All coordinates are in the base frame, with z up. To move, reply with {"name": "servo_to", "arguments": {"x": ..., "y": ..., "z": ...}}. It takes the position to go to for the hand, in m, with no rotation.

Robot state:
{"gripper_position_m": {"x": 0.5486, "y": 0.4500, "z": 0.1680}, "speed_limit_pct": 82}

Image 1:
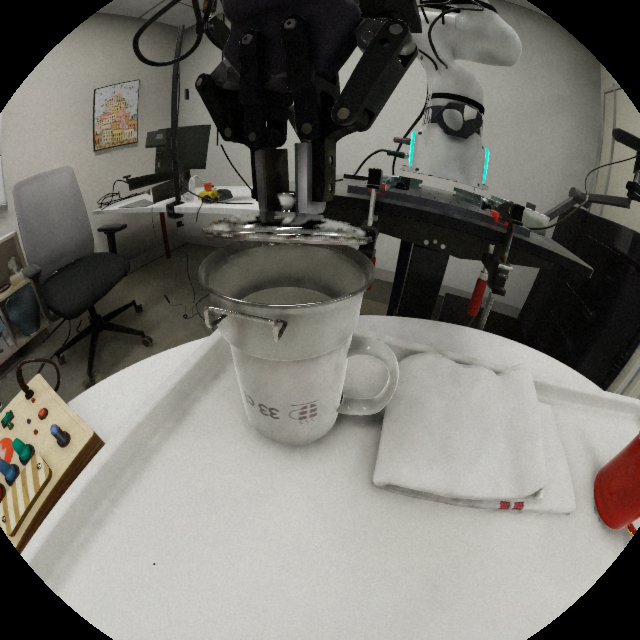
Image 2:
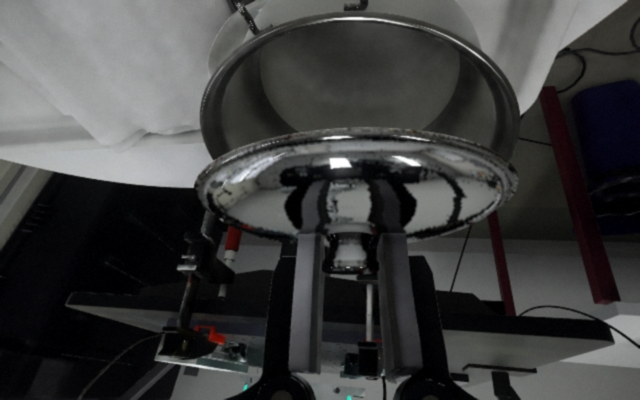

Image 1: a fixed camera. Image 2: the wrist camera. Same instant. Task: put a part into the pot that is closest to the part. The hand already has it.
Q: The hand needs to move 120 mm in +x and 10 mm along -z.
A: {"name": "servo_to", "arguments": {"x": 0.6686, "y": 0.4500, "z": 0.1580}}
